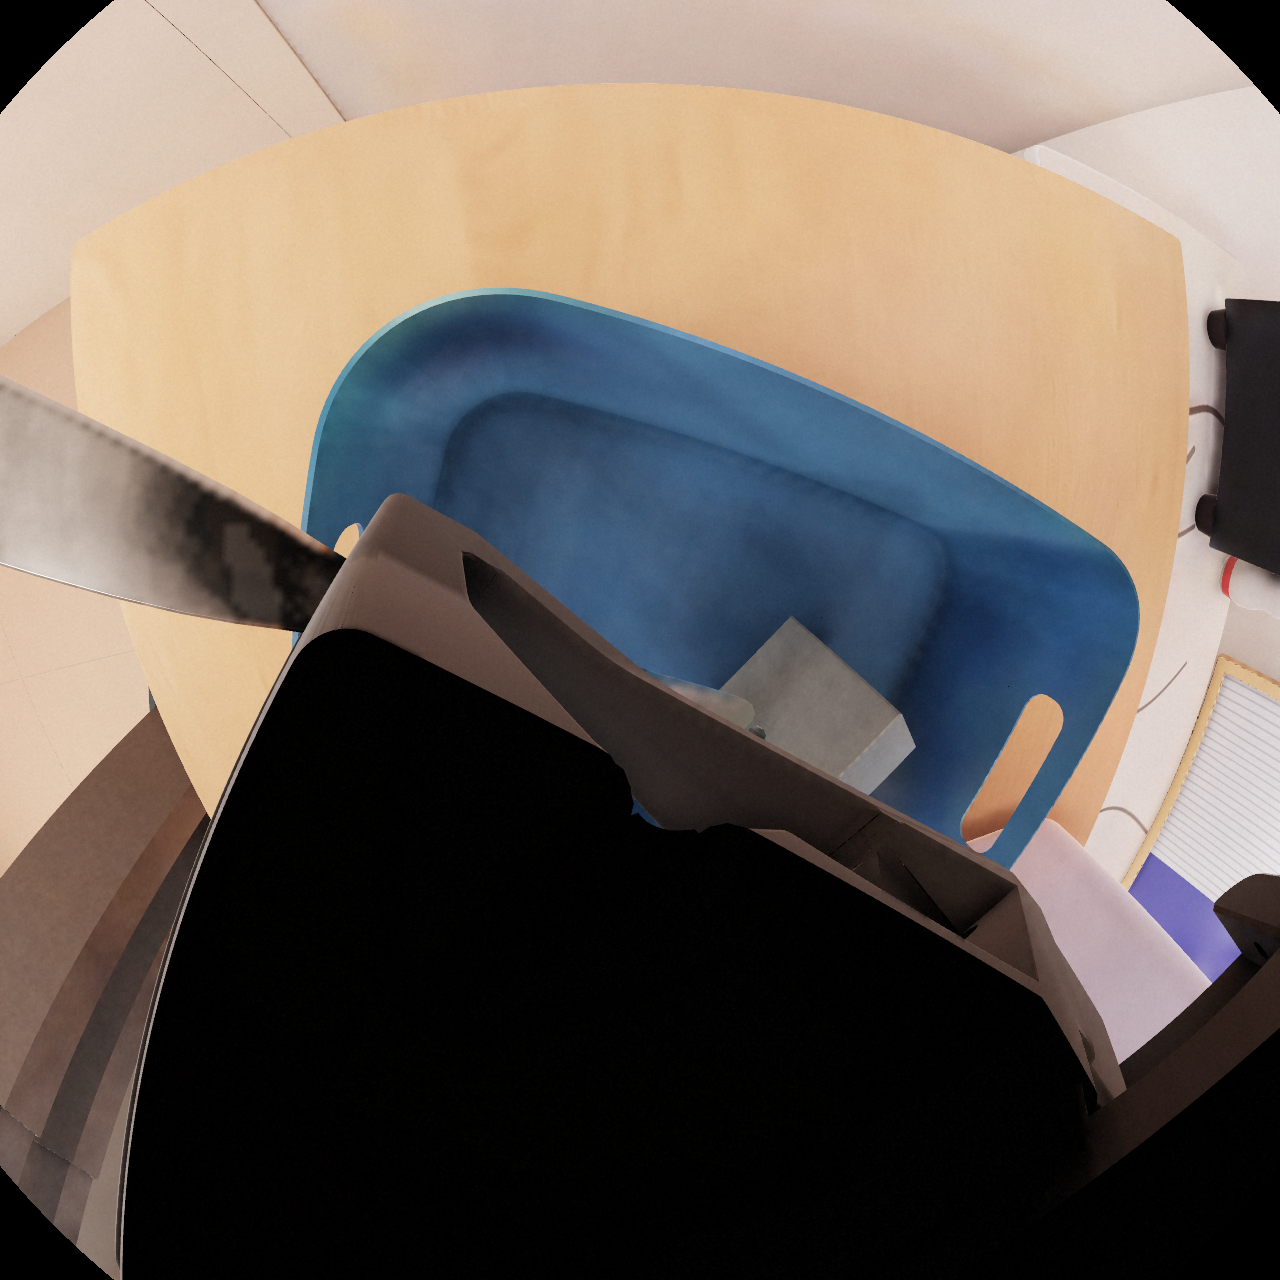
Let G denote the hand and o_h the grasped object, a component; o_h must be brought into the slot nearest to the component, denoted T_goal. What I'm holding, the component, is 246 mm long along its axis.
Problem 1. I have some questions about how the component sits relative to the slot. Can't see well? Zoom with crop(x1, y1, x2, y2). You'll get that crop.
crop(680, 650, 810, 780)
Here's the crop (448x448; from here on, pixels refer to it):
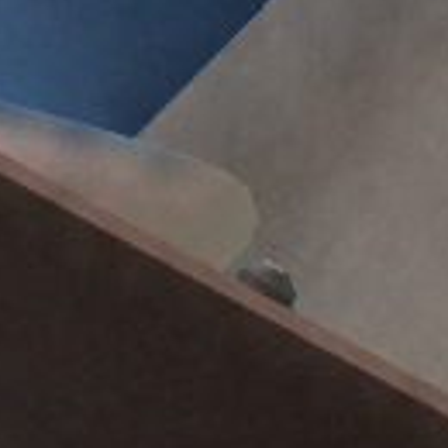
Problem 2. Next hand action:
Tilt the component's back end 9° up in the image, pivoting on its leading end. Shift the component 4.4 mm left and 3.5 mm down in the image. Then guide it straight in.
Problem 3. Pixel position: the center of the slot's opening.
(216, 340)
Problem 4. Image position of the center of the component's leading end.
(214, 258)
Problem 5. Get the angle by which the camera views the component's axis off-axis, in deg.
23°
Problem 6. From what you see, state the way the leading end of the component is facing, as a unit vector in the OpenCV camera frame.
[0.53, 0.24, 0.82]
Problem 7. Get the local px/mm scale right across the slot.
11.0
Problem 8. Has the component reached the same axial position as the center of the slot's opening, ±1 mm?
No
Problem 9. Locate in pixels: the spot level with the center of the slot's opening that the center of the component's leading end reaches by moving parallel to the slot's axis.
(261, 291)
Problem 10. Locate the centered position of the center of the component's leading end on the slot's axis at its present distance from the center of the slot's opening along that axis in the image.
(167, 310)
